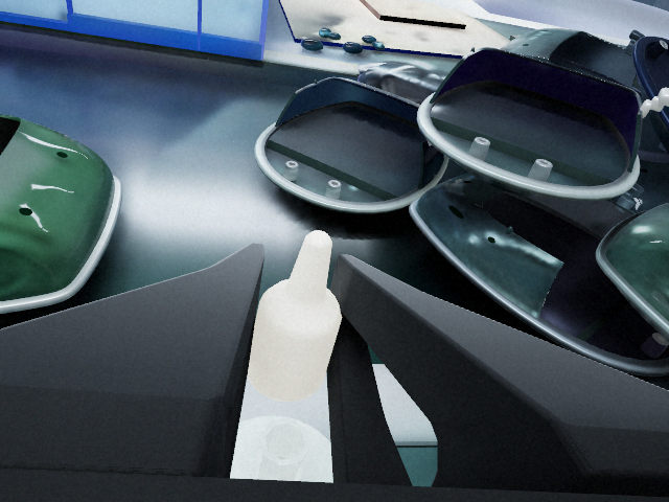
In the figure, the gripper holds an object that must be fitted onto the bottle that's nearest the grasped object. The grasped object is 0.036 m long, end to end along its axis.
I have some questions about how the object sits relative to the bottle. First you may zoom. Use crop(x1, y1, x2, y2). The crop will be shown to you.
crop(140, 152, 490, 502)
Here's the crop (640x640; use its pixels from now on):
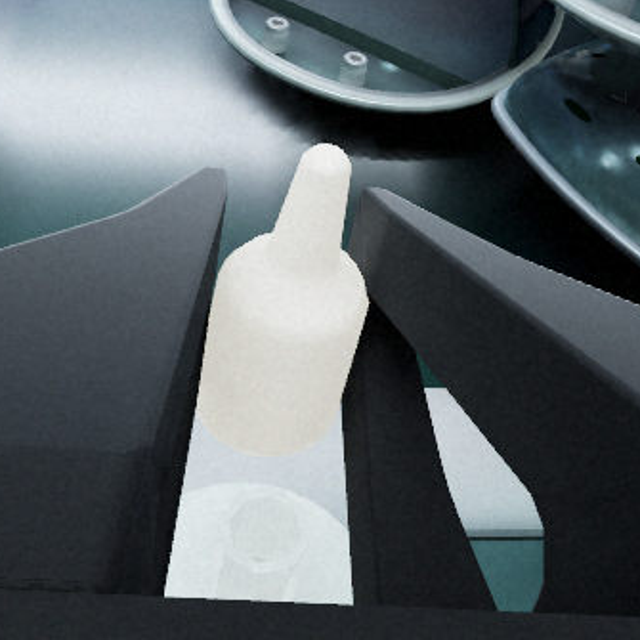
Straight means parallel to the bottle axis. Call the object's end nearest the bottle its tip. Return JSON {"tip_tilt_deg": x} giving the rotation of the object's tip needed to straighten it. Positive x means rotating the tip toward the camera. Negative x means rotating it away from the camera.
{"tip_tilt_deg": -2}
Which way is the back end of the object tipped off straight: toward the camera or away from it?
The back end is tipped away from the camera.
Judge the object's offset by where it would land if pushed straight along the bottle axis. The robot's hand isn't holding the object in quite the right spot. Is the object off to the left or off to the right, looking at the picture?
It's off to the left.
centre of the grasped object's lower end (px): (266, 395)
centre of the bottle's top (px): (264, 528)
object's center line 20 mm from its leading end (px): (292, 273)
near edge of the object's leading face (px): (252, 455)
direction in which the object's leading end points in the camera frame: [-0.19, 0.78, 0.59]
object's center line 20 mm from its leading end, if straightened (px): (291, 277)
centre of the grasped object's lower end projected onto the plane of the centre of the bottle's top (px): (240, 523)
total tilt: 2 deg
